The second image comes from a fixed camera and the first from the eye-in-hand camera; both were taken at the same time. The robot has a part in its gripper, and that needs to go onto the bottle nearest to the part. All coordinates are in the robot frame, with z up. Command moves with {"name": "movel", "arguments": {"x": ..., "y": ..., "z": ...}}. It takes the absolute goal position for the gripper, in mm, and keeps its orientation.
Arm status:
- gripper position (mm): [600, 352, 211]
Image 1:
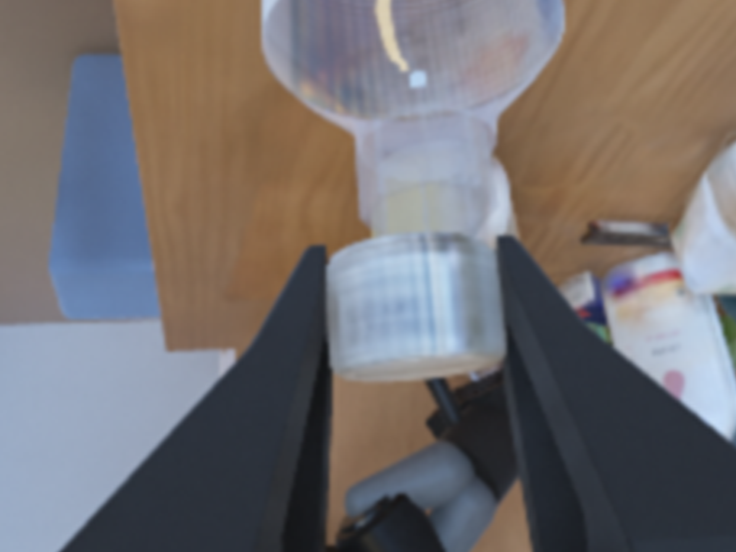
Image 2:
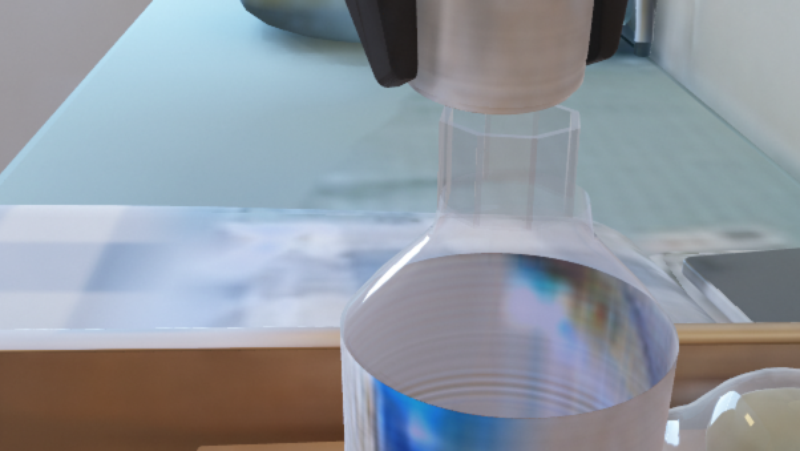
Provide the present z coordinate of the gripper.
211 mm
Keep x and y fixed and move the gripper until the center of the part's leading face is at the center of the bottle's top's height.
{"name": "movel", "arguments": {"x": 600, "y": 352, "z": 204}}
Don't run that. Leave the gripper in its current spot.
{"name": "movel", "arguments": {"x": 600, "y": 352, "z": 211}}
